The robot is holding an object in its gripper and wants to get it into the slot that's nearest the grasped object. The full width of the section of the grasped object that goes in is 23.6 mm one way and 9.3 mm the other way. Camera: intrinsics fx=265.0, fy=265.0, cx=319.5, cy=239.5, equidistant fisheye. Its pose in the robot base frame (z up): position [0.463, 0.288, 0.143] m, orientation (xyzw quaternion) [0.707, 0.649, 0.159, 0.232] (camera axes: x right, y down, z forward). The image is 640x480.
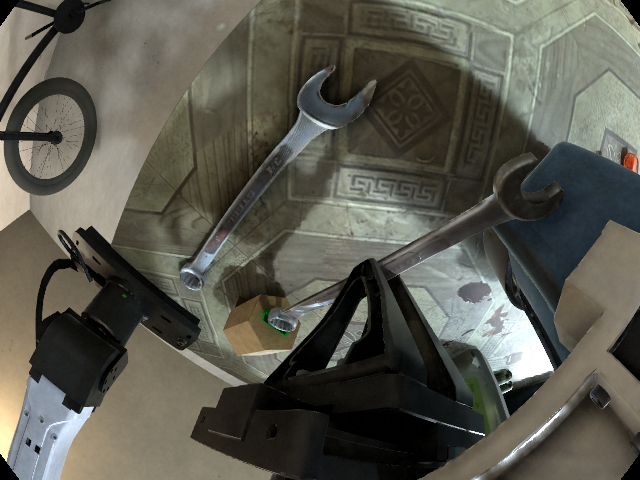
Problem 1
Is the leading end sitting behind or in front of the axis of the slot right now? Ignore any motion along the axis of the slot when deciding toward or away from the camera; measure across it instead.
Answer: in front
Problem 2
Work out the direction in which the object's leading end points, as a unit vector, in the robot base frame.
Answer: [0.65, -0.72, -0.25]
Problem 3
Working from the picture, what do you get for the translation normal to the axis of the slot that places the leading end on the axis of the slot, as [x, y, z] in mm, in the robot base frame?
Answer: [1.6, 2.0, -2.3]
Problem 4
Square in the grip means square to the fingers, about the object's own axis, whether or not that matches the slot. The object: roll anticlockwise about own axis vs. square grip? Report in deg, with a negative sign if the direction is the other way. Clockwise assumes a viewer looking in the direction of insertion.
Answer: 3
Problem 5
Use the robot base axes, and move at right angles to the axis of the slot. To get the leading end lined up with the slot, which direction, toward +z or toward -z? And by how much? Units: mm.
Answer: 2.3 mm -z
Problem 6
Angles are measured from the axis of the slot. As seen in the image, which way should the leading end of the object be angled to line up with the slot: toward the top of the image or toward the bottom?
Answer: top
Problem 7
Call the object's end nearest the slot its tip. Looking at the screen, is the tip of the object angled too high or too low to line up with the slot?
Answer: Too low
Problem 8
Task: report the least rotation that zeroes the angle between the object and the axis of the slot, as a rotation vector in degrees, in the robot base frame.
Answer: [-1, 0, -3]
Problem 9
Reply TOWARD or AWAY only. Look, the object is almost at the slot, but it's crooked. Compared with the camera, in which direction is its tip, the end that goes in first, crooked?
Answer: AWAY
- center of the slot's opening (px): (276, 322)
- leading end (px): (275, 322)
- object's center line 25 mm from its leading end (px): (291, 315)
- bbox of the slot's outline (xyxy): [262, 309, 289, 335]
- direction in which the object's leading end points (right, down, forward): [-0.63, 0.44, 0.64]
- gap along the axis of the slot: 3.4 mm
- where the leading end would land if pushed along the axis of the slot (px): (273, 323)
